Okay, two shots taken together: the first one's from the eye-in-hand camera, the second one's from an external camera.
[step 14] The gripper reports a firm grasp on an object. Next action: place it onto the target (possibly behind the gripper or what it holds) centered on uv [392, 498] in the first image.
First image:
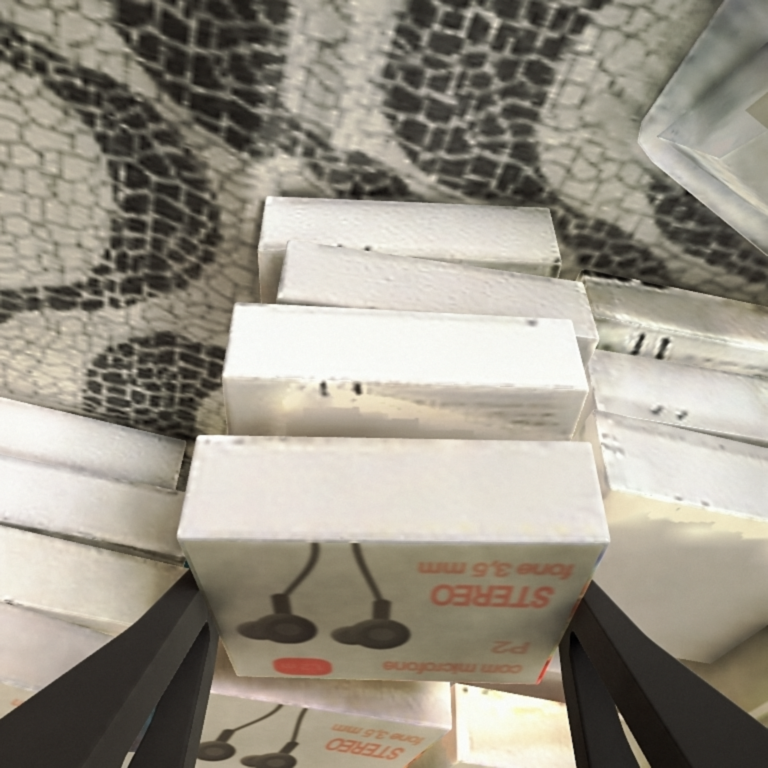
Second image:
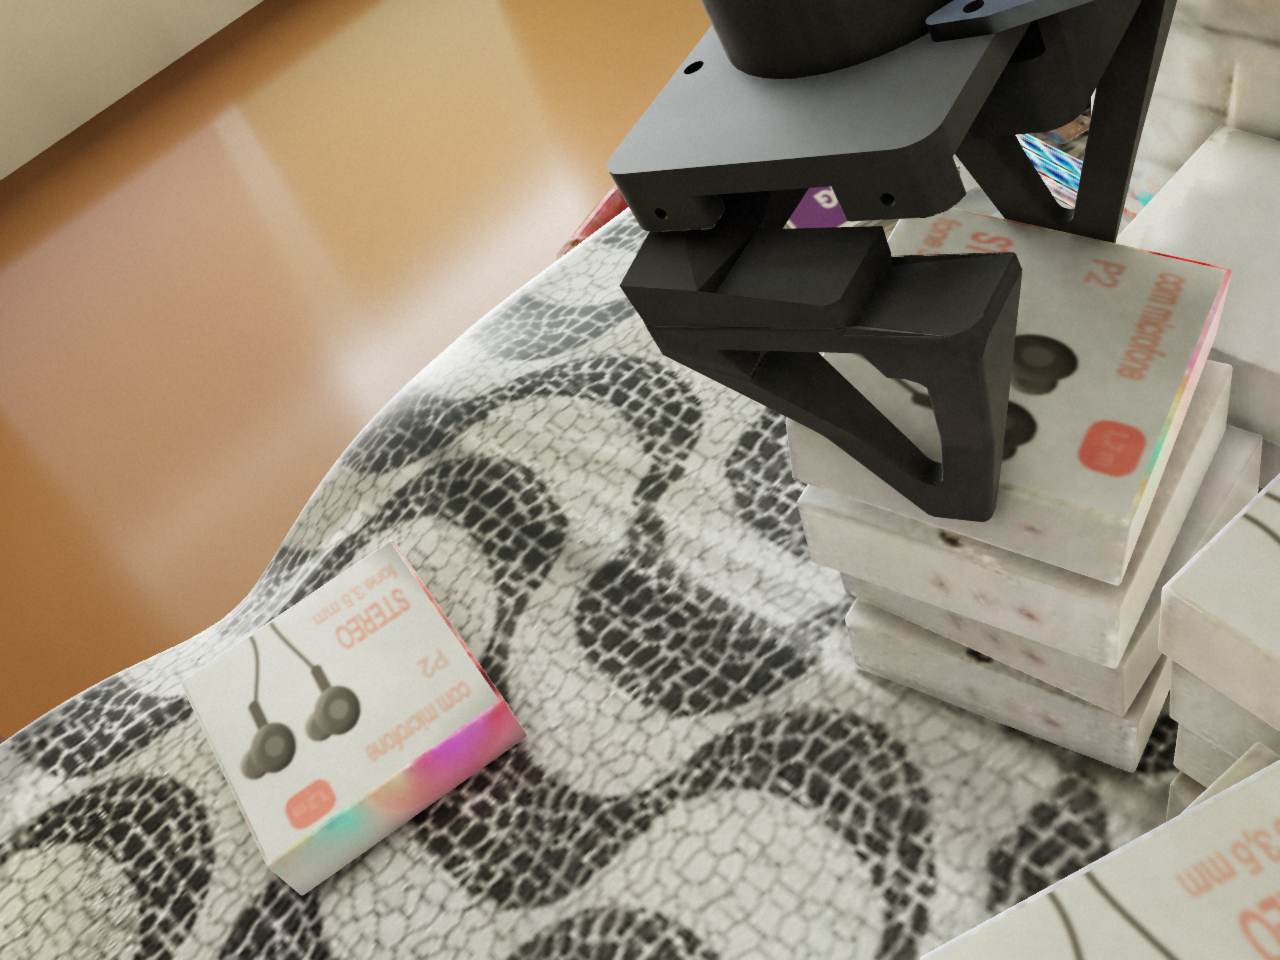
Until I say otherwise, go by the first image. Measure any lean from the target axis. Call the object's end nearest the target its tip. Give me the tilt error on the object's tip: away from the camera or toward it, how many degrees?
Toward the camera, 6°
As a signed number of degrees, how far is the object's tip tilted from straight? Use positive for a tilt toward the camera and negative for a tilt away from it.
+6°
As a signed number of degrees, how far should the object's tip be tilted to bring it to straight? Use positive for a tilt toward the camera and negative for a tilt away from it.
-6°
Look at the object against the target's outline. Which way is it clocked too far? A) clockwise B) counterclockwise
B
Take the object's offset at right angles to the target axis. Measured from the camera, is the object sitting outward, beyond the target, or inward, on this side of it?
Inward
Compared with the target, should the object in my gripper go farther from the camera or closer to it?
It should go farther from the camera.
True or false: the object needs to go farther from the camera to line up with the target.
True
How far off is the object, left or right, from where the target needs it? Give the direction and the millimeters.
0.6 mm left
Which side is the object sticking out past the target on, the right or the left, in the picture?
left
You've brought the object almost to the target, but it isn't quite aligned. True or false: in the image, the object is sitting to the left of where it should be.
True
